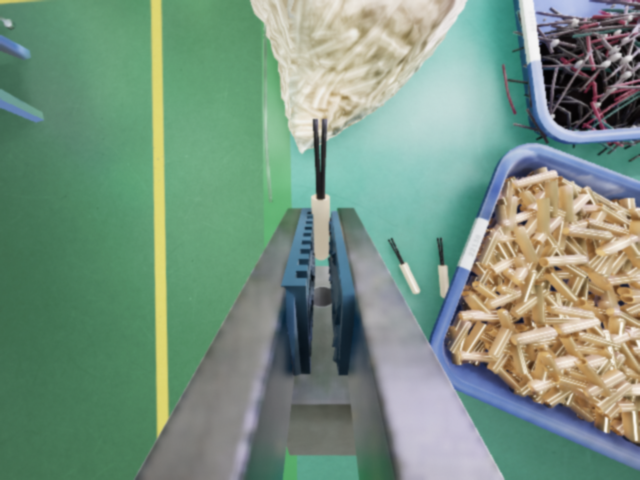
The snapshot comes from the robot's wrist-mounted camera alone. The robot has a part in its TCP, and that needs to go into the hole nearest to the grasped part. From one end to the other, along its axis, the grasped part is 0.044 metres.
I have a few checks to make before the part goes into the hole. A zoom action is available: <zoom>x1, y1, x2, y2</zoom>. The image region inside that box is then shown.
<zoom>230, 150, 440, 360</zoom>
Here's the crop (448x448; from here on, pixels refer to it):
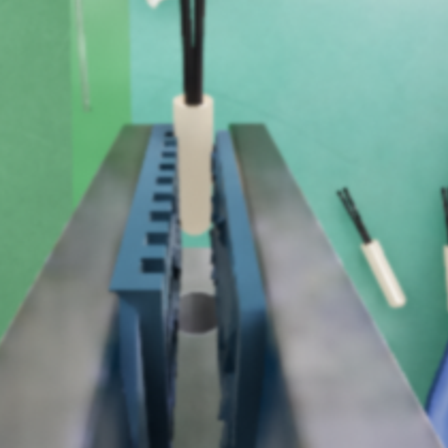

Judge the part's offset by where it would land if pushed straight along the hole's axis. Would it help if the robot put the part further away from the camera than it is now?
Yes

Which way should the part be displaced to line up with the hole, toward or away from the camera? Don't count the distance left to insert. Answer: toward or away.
away

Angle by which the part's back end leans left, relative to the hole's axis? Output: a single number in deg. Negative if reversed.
-1.2
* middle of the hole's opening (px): (196, 311)
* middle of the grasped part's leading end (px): (194, 228)
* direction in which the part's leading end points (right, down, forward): [0.01, 0.85, 0.53]
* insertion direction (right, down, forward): [0.03, 0.85, 0.52]
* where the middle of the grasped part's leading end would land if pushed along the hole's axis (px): (197, 322)
